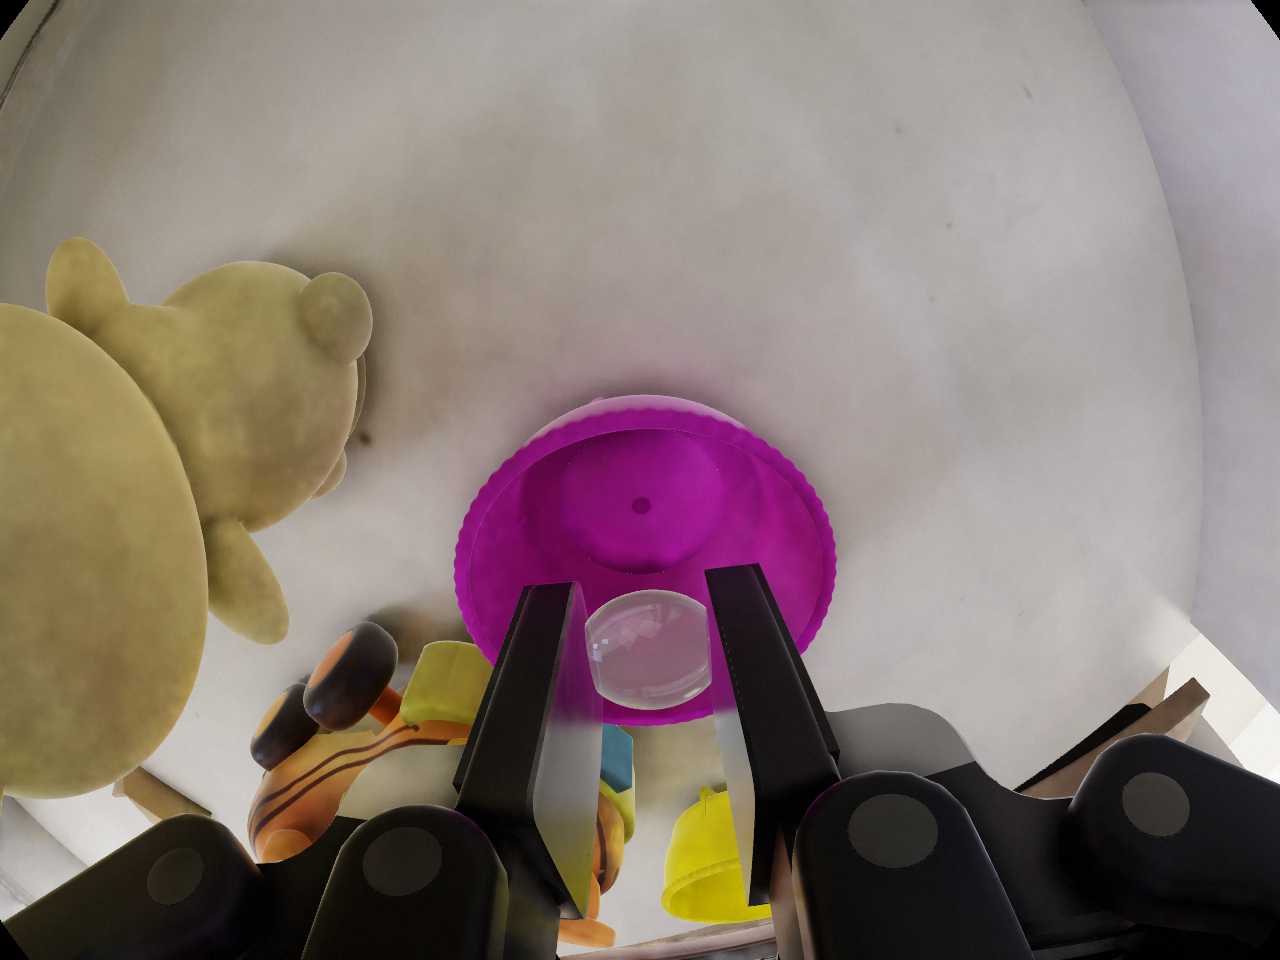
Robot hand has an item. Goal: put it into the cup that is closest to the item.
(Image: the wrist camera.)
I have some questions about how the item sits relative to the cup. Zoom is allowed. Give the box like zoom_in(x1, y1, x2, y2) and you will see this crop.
zoom_in(250, 280, 870, 900)
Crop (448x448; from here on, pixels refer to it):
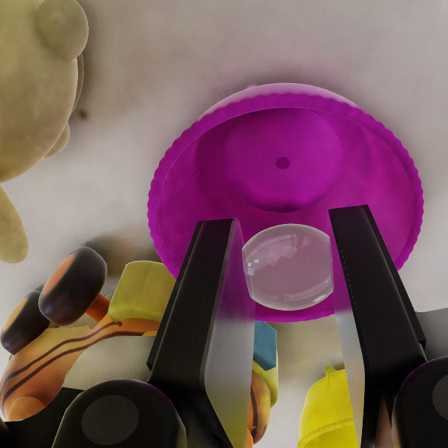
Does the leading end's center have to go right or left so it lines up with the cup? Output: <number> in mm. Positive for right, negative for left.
0
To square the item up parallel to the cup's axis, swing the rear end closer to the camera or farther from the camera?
farther
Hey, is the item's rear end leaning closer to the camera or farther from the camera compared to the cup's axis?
closer
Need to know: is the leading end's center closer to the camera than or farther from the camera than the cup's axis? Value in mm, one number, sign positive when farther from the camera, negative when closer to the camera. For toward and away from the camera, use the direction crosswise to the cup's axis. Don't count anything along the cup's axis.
0
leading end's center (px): (289,260)
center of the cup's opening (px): (287,233)
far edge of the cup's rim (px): (293,318)
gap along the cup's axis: 8 mm
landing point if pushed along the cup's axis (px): (287,234)
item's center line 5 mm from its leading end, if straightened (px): (291,278)
